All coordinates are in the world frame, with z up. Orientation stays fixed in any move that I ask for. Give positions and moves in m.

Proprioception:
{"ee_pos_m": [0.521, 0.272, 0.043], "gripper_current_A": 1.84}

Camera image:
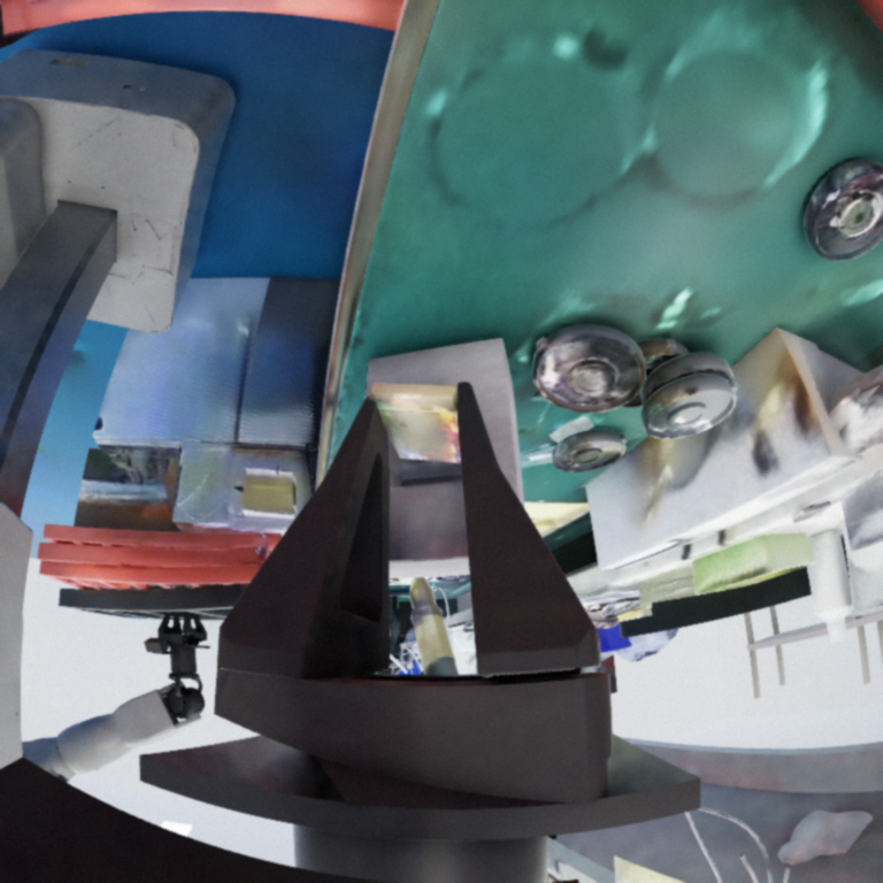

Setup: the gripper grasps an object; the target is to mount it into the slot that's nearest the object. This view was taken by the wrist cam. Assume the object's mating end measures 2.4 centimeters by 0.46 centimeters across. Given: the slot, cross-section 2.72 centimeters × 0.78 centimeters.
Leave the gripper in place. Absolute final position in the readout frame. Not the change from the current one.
[0.521, 0.272, 0.043]
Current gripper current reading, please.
1.84 A
